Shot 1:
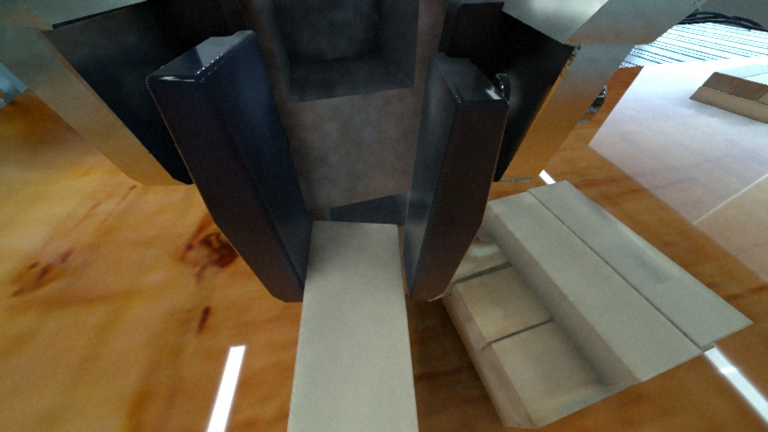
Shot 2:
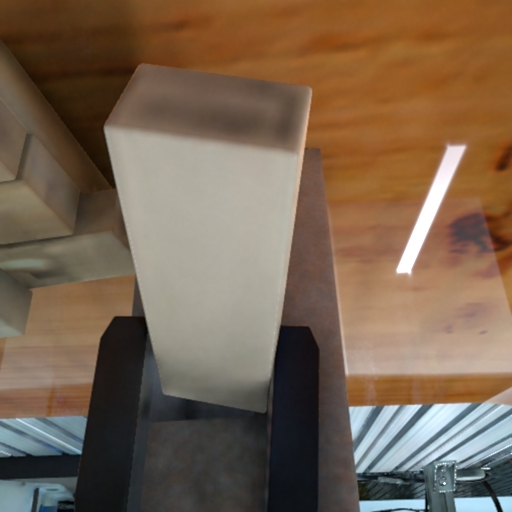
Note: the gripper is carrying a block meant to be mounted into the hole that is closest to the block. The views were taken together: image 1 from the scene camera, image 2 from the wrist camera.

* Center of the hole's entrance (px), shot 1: (368, 218)
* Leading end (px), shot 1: (354, 233)
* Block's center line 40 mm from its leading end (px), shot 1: (352, 396)
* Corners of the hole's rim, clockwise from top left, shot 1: (323, 209), (407, 191), (405, 225), (334, 241)
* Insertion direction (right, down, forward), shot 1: [-0.27, -0.71, 0.65]
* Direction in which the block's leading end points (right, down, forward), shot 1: [-0.06, -0.84, 0.53]
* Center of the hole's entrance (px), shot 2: (202, 385)
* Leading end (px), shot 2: (220, 375)
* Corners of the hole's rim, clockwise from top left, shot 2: (154, 358), (252, 349), (254, 415), (149, 422)
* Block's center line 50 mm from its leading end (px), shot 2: (216, 234)
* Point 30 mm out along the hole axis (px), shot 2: (161, 344)
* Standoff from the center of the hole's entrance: 4 mm
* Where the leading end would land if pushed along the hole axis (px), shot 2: (224, 380)
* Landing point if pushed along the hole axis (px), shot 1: (352, 223)

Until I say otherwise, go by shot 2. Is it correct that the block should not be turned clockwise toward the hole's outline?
Yes

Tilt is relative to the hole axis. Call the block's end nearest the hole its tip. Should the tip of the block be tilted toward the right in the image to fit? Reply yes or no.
yes

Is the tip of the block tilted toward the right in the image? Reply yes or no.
no

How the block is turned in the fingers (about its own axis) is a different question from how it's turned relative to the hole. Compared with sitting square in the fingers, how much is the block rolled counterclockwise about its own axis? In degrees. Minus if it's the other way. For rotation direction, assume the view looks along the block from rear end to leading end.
-10.5

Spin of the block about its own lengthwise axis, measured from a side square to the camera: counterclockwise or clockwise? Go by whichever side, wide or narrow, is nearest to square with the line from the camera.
Clockwise

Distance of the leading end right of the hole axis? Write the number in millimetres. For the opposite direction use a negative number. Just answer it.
6

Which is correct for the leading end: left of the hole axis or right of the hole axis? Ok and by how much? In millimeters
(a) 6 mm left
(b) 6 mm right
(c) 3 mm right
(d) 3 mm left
b

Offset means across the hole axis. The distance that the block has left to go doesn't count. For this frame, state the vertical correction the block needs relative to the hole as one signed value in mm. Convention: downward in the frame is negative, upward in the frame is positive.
-1 mm

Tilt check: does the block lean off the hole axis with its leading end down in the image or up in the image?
Down

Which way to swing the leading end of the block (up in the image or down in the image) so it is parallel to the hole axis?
Up

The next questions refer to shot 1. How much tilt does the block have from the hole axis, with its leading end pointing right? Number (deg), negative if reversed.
13.2
